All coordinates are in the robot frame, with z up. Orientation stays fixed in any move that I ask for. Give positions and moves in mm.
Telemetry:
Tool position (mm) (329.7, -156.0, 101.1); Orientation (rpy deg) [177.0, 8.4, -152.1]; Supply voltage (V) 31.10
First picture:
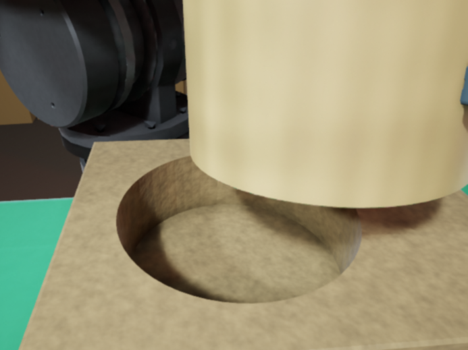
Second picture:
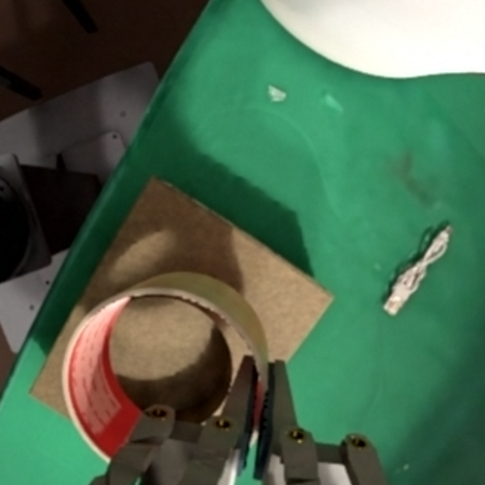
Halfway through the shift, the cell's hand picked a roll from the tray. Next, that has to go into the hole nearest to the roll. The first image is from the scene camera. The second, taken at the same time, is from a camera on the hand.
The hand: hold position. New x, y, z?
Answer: (329.7, -156.0, 101.1)
